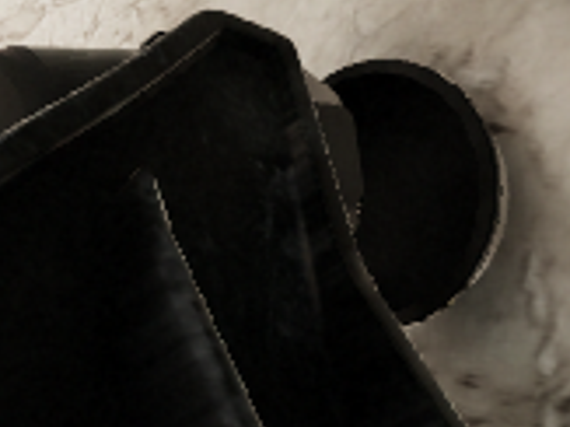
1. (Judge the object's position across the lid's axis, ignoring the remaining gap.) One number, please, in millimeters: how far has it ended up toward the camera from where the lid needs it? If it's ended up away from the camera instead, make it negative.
-1.9 mm
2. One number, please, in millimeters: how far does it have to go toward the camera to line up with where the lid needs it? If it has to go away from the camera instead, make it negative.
+1.9 mm
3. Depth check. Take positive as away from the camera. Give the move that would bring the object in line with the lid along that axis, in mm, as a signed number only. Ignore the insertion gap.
-1.9
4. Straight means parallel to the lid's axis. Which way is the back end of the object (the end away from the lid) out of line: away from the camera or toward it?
Away from the camera
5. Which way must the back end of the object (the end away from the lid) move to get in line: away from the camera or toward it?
Toward it
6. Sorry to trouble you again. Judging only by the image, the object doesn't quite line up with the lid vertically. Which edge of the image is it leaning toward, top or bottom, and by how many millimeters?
Bottom, 1.1 mm
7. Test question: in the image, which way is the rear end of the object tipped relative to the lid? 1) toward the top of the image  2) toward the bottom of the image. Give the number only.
2
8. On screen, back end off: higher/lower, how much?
Lower, 5°
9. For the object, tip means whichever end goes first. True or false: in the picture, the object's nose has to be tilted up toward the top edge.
False
